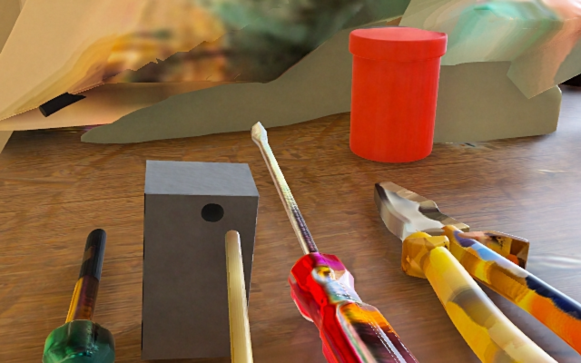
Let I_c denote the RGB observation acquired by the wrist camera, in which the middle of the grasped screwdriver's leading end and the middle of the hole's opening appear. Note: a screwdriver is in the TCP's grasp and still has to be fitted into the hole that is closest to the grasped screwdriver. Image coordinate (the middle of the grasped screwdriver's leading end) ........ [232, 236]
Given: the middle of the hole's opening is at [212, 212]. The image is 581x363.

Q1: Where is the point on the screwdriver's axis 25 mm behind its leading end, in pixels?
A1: [230, 274]
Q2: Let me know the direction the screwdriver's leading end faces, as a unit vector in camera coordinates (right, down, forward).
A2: [-0.07, -0.33, 0.94]
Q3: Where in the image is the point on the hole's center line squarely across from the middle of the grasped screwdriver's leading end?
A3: [218, 244]
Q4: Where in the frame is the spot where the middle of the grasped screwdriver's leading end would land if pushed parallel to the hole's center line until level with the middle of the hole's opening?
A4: [225, 205]
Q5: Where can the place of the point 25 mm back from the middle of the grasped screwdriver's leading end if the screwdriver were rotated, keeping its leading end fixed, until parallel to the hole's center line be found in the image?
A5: [242, 279]
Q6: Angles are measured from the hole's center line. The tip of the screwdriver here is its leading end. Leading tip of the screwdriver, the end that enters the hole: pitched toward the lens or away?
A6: Away
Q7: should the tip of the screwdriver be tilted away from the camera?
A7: no
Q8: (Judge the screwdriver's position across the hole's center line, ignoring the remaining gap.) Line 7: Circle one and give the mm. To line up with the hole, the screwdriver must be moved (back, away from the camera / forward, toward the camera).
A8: Back, away from the camera, 2 mm
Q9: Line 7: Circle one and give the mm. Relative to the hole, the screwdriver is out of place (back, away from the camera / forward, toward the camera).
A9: Forward, toward the camera, 2 mm
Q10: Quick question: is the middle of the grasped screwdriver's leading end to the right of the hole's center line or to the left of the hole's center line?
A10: Right
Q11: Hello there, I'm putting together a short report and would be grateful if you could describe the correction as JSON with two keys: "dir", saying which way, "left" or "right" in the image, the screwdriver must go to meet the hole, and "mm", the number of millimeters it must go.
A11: {"dir": "left", "mm": 5}
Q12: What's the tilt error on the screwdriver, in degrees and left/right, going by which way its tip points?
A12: 6° right
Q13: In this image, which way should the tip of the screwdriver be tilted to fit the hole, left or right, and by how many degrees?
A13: Left, 6 degrees
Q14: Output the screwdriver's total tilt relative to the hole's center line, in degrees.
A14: 8
